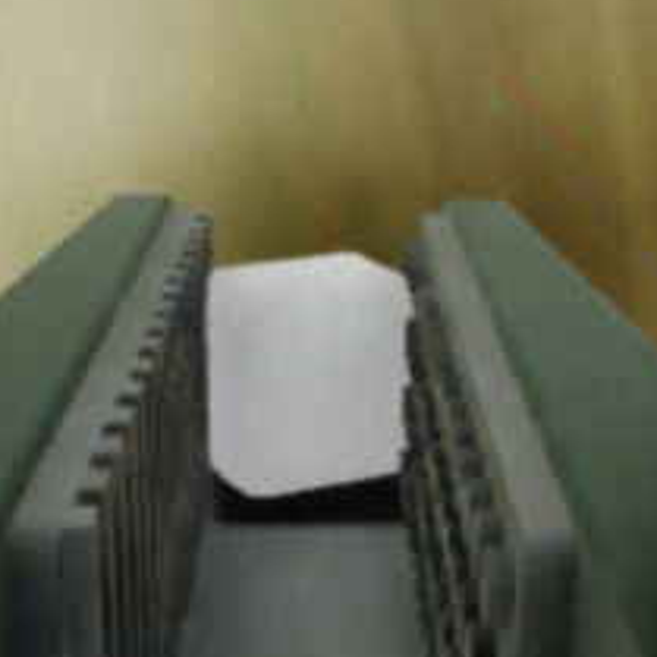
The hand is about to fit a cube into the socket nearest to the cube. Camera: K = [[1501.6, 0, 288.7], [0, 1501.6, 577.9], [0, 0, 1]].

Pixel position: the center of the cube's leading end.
[306, 468]

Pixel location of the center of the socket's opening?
[315, 488]

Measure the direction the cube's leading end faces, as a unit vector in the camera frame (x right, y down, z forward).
[0.04, 0.91, 0.42]

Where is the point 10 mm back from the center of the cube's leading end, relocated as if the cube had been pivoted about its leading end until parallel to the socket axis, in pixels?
[303, 349]

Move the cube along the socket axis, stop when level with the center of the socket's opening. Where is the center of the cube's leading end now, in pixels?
[307, 503]

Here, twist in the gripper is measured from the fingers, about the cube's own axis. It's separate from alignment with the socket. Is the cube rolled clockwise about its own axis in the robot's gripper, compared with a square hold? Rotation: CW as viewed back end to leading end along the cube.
no

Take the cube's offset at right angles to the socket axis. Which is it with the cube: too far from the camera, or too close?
Too close to the camera, 3.2 mm.

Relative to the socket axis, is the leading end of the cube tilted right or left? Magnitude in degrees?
1° right

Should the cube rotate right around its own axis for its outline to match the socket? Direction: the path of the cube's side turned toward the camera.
no

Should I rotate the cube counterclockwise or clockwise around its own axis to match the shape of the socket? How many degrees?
24° clockwise

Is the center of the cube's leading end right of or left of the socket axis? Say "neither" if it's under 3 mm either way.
neither

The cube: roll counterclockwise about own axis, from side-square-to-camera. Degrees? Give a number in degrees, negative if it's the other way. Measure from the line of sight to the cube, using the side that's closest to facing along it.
+23

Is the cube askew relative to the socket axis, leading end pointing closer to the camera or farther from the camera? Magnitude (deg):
0°
